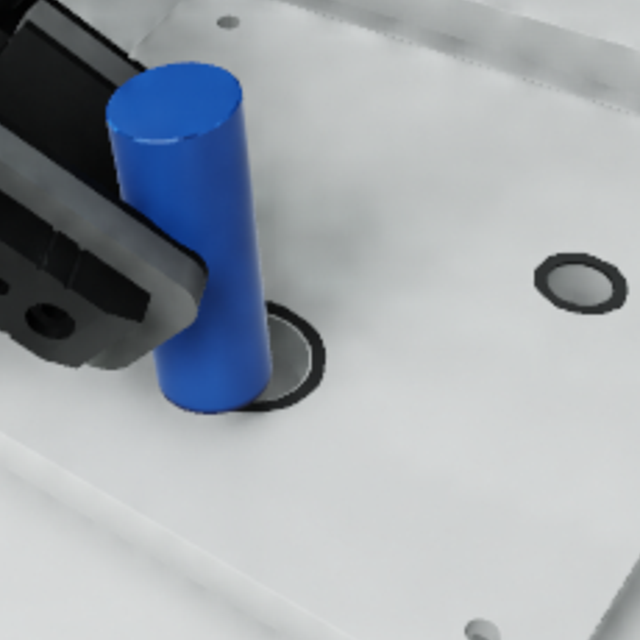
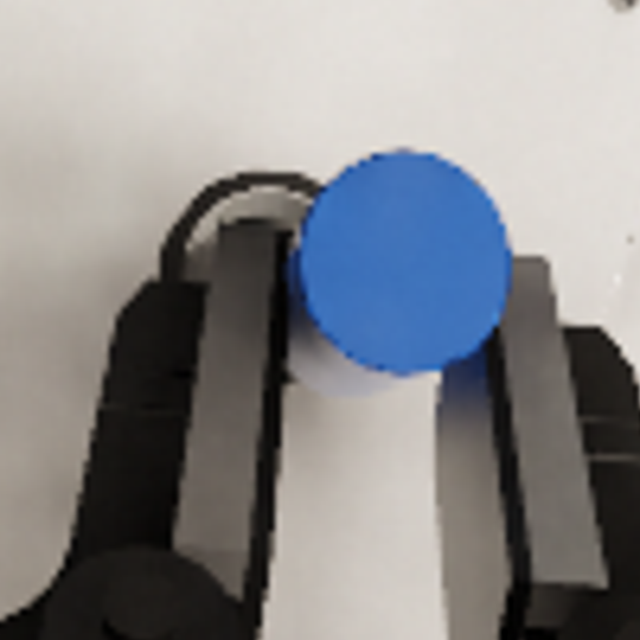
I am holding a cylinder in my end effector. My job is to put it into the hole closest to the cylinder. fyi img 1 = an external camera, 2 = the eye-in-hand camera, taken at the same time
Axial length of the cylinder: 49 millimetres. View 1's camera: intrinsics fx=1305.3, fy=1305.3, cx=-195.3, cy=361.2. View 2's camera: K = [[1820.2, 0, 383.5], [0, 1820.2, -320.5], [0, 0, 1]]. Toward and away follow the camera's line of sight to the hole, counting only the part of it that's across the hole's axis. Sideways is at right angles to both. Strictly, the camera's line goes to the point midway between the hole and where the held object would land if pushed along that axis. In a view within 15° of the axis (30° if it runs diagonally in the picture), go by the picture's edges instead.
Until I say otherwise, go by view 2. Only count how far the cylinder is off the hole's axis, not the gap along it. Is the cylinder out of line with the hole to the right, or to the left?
right
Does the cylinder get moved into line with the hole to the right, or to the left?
left
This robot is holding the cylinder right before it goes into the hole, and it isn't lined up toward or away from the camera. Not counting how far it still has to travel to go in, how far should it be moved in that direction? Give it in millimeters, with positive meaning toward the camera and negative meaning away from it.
-0.7 mm
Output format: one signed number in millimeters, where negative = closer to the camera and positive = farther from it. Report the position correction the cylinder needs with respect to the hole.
0.7
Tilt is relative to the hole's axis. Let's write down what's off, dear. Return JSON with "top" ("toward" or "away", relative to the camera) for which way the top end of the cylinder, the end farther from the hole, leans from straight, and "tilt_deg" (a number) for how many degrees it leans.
{"top": "toward", "tilt_deg": 10}
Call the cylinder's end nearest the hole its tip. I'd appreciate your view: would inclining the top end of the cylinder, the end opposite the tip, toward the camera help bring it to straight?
No
